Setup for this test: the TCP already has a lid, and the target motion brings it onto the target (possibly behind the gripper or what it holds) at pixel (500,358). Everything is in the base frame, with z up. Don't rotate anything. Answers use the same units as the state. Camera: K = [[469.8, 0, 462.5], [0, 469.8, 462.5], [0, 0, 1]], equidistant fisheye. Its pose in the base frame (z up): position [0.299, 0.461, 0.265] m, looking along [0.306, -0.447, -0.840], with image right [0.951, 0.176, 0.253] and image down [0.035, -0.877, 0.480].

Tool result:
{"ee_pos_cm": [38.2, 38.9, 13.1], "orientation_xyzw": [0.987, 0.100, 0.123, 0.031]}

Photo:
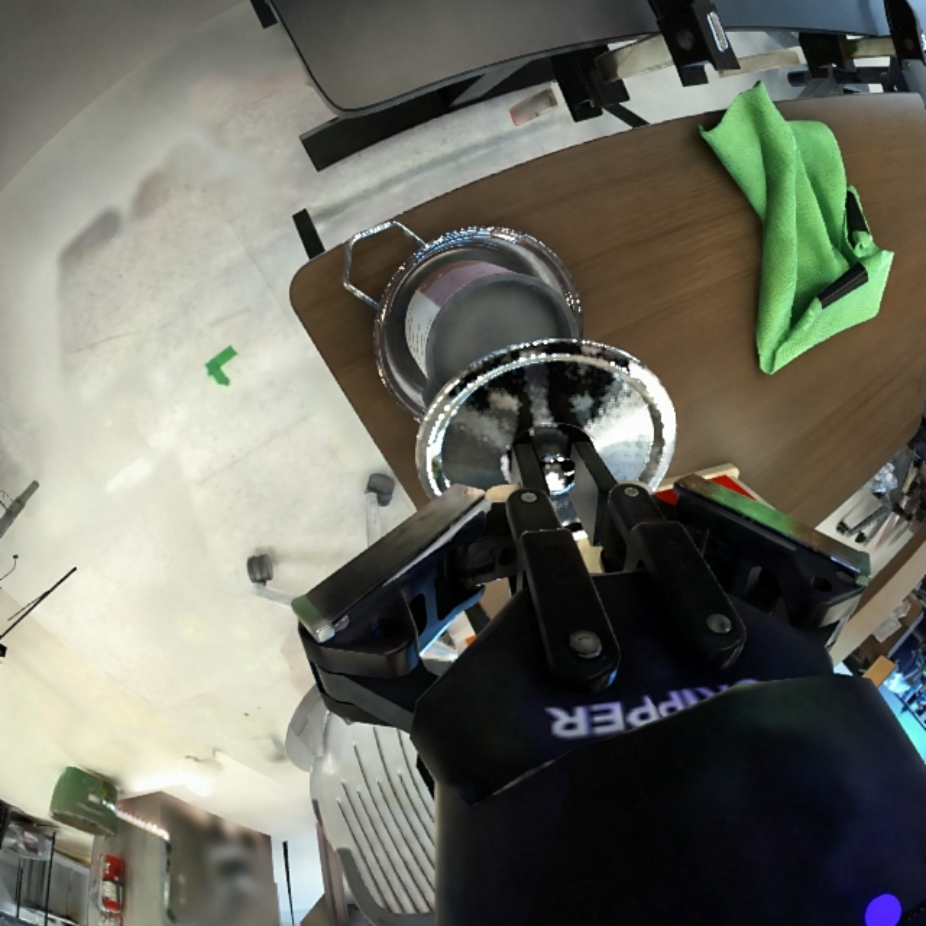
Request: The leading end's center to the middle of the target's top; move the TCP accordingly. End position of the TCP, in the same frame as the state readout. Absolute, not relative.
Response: [36.7, 41.5, 10.0]
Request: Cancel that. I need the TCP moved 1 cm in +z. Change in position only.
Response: [0.0, 0.0, 1.0]
